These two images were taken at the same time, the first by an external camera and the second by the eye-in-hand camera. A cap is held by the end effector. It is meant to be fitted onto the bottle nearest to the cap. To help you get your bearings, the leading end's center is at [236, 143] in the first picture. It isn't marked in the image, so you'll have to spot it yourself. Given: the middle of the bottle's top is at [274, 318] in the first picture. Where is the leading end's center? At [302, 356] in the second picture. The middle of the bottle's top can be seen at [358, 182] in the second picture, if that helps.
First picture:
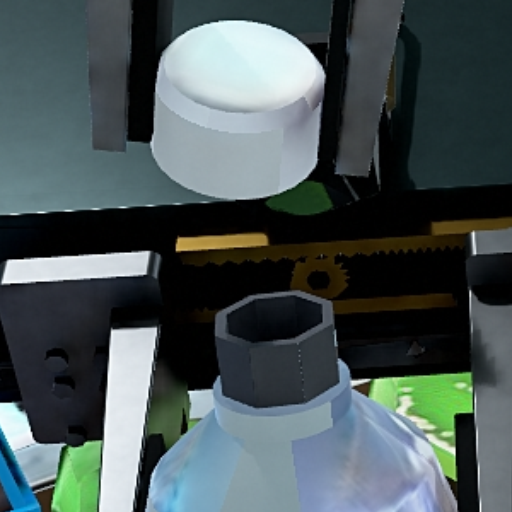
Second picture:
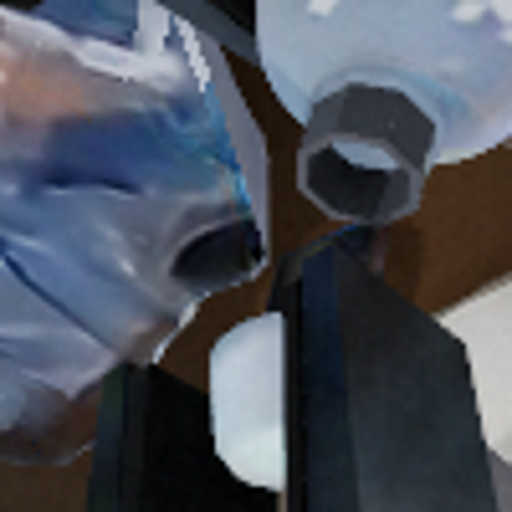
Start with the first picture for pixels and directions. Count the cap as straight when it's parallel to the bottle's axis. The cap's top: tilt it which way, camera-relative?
Away from the camera.

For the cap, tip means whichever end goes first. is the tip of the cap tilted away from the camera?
yes

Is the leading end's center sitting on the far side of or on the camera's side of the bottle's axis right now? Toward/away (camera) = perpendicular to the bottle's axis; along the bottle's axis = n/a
camera's side

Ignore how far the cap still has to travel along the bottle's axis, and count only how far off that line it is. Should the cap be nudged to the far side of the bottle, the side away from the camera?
Yes

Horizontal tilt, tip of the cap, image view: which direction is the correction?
Right

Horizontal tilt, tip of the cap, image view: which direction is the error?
Left

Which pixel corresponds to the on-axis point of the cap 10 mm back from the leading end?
[239, 84]

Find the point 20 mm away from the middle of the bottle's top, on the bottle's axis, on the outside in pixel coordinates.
[258, 184]

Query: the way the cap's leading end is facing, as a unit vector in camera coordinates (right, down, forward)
[-0.14, 0.76, 0.64]

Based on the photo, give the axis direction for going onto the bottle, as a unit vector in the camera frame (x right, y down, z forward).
[0.05, 0.92, 0.39]

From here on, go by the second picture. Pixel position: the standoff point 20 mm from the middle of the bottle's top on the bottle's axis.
[321, 301]

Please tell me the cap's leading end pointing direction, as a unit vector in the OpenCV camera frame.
[-0.06, -0.87, 0.50]

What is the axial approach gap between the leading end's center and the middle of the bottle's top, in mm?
27

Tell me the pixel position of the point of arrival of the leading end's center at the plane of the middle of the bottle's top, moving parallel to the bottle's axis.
[352, 194]

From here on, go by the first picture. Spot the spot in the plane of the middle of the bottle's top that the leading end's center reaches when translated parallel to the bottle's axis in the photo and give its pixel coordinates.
[258, 324]
